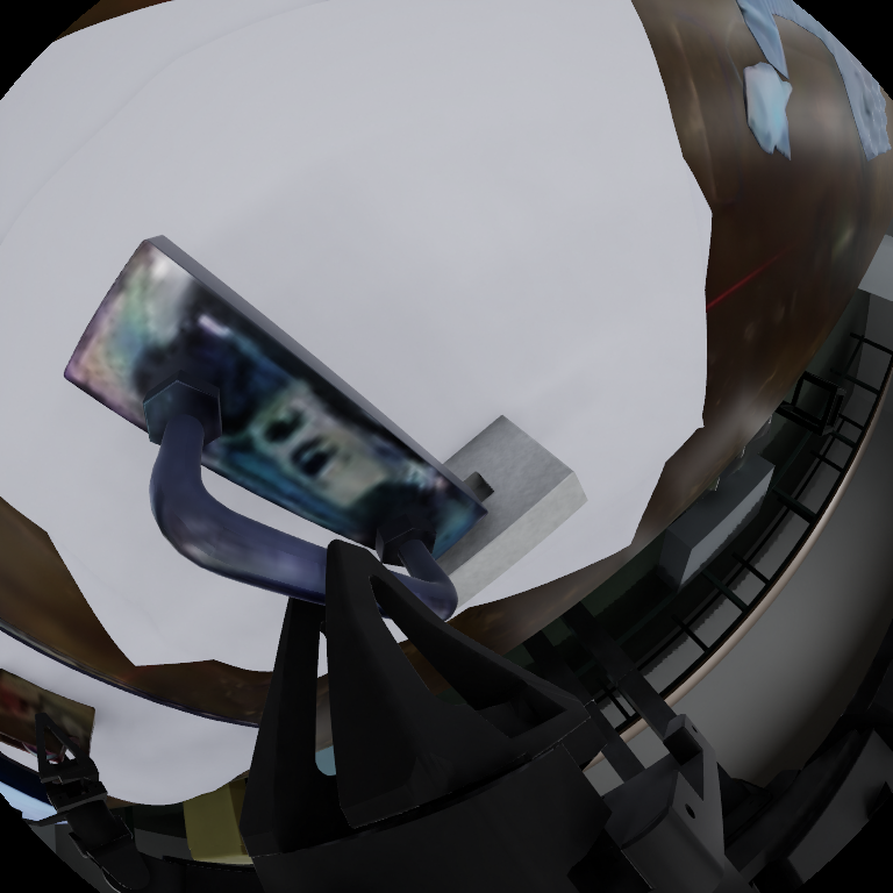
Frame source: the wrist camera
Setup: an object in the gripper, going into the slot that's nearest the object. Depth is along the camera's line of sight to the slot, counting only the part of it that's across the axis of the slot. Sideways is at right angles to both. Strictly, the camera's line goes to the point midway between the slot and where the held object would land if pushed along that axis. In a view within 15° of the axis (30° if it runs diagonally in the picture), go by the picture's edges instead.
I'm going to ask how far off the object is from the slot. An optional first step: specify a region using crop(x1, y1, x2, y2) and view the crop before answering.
crop(150, 270, 590, 710)
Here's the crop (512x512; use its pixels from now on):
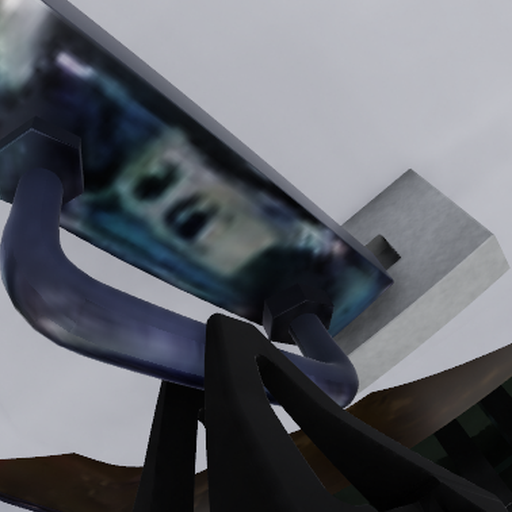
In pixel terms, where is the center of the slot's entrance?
[352, 276]
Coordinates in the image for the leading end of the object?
[347, 301]
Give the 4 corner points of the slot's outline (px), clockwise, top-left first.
[306, 293], [380, 233], [401, 257], [321, 322]
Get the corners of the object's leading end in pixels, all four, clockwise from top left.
[304, 318], [373, 253], [396, 282], [321, 350]
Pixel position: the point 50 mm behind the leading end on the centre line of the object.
[278, 262]
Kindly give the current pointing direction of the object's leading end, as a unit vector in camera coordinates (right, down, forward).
[0.56, 0.47, 0.69]
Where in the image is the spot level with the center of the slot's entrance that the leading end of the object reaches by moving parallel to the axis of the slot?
[353, 306]
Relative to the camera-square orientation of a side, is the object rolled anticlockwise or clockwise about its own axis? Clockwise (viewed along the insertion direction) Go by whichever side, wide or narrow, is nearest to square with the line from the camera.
Clockwise
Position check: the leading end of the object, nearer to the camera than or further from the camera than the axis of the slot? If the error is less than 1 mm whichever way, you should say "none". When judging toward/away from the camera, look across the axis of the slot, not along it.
Nearer
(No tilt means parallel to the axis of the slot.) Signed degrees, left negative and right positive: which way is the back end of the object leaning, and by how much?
-8.7°
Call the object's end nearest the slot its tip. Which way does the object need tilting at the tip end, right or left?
Left
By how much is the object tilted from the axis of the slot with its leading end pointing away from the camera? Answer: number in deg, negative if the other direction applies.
5.8
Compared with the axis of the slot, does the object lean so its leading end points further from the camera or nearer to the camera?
Further
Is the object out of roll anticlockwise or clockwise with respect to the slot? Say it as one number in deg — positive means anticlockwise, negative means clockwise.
-1.7
